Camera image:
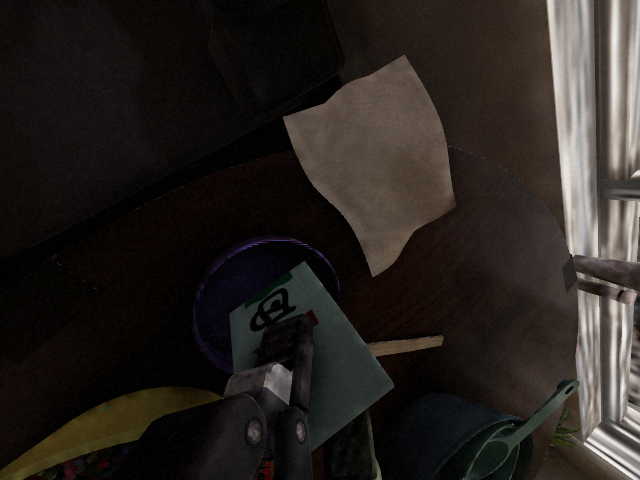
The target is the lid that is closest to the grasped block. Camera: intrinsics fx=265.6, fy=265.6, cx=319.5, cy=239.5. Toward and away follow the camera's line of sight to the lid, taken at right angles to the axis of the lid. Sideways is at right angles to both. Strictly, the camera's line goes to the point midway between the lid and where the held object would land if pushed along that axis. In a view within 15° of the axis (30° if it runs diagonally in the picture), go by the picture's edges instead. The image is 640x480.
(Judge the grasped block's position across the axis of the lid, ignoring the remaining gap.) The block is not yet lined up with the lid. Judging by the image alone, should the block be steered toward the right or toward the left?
Toward the left
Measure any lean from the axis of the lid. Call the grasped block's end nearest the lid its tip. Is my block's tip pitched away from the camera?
No.
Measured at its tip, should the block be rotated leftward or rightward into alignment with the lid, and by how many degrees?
Leftward, 7°
